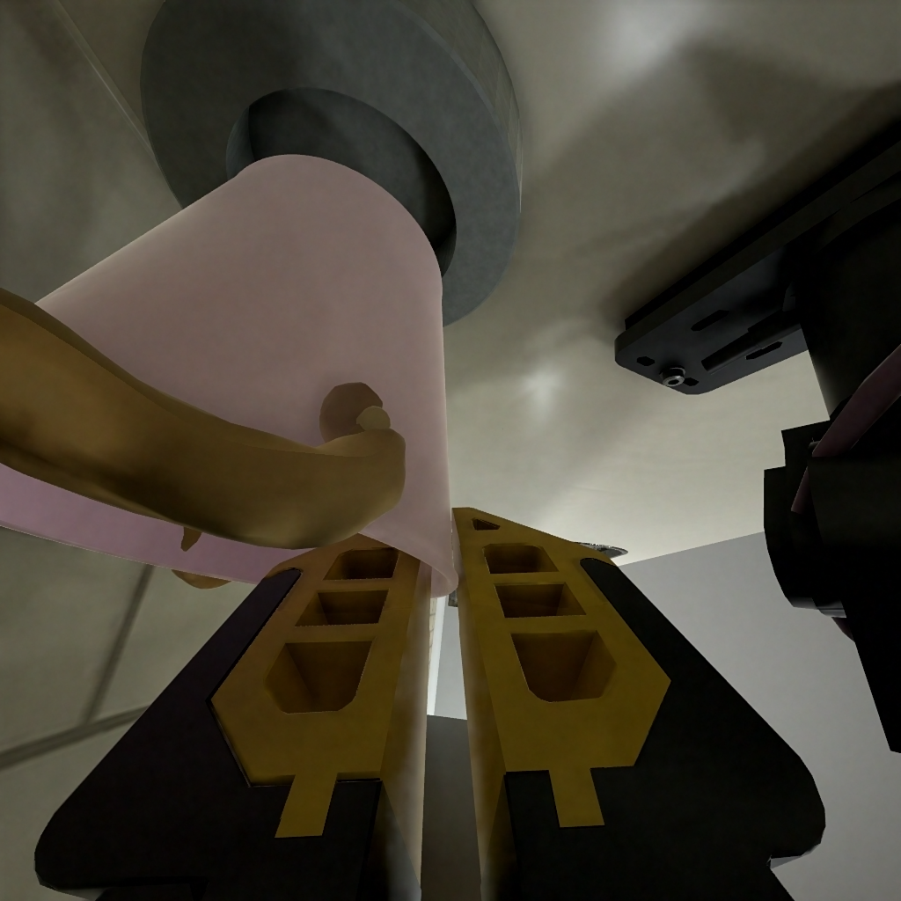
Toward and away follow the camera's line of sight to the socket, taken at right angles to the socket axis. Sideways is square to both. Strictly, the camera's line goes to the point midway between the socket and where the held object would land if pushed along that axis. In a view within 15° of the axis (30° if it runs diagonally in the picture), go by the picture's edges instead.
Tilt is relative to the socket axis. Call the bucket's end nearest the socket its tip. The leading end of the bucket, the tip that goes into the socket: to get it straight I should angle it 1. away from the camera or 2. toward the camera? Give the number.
2

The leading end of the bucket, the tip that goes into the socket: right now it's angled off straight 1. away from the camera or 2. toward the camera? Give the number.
1

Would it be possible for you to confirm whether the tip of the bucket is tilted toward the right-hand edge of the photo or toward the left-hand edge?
It is tilted toward the right-hand edge.

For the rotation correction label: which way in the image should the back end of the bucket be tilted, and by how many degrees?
Right, 4°

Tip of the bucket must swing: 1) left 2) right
1

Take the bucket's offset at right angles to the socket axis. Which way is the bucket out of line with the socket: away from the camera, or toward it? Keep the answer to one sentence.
It is out of line toward the camera.

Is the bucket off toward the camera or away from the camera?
toward the camera

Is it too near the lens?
Yes

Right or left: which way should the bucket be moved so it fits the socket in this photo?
left
